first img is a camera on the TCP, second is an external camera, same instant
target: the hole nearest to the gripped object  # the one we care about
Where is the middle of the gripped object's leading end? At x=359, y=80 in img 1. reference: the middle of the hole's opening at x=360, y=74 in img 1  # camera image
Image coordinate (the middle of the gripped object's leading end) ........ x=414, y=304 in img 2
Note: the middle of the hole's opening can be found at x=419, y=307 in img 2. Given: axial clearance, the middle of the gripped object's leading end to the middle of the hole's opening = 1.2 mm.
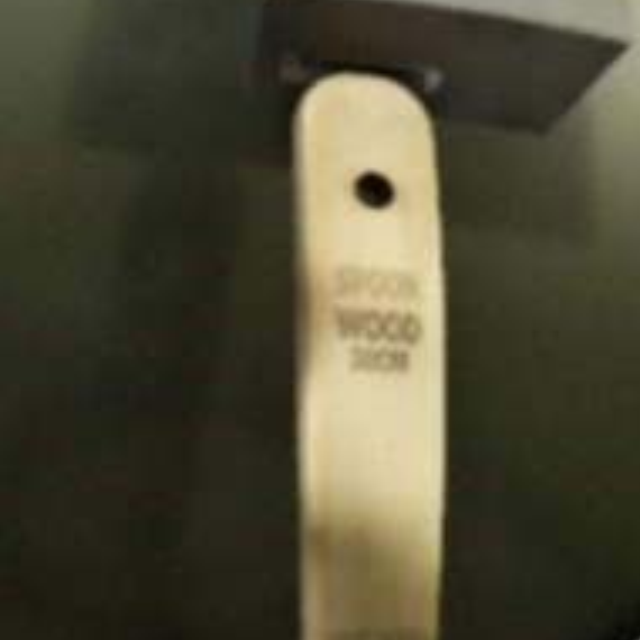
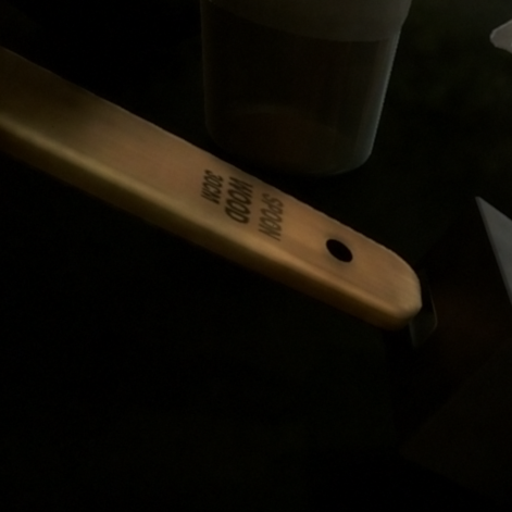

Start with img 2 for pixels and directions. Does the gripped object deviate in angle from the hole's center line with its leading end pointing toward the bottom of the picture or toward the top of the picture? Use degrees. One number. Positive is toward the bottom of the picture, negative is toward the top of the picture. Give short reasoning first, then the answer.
Leading end at x=414, y=304
50 mm back along its center line: x=188, y=189
If it were straight, that would be at x=198, y=172
The difference has a component of 20.1 px toward the bottom of the picture
At about 5.48 px/mm, that's 20.1 / 5.48 = 3.7 mm
Its rear end leans asin(3.7 / 50) = 4° that way, so its leading end points toward the top of the picture
Answer: -4

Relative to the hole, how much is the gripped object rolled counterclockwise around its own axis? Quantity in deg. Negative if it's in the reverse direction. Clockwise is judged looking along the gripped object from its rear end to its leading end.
-8

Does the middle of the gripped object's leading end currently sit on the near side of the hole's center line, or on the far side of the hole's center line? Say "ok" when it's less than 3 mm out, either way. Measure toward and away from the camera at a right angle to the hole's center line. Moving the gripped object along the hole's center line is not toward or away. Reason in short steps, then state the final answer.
Img 2: leading end at x=414, y=304, hole at x=419, y=307
Img 1: leading end at x=359, y=80, hole at x=360, y=74
Let g be the gap along the axis, d the offset away from img 2's camera, and s the offset downward in img 2
s ≈ -0.1 mm
In img 2 it looks 1.1 mm out along the axis: 0.91 g + 0.41 d = 1.1
In img 1 it looks -0.2 mm across the axis (right is positive): -0.97 d + 0.23 s = -0.2
Solving: g = 1.1 mm, d = 0.2 mm
Answer: ok

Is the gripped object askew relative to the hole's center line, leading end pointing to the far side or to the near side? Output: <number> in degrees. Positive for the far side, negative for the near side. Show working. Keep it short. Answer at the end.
Leading end at x=414, y=304
50 mm back along its center line: x=188, y=189
If it were straight, that would be at x=198, y=172
The difference has a component of 0.1 px to the near side
At about 1.04 px/mm, that's 0.1 / 1.04 = 0.1 mm
Its rear end leans asin(0.1 / 50) = 0° that way
Answer: 0
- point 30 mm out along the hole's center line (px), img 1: x=366, y=244
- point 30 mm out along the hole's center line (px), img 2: x=298, y=233
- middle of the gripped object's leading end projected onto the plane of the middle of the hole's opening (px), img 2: x=419, y=307
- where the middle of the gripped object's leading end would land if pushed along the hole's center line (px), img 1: x=359, y=74

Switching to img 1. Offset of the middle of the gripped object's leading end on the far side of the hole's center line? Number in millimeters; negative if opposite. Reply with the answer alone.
-0.1
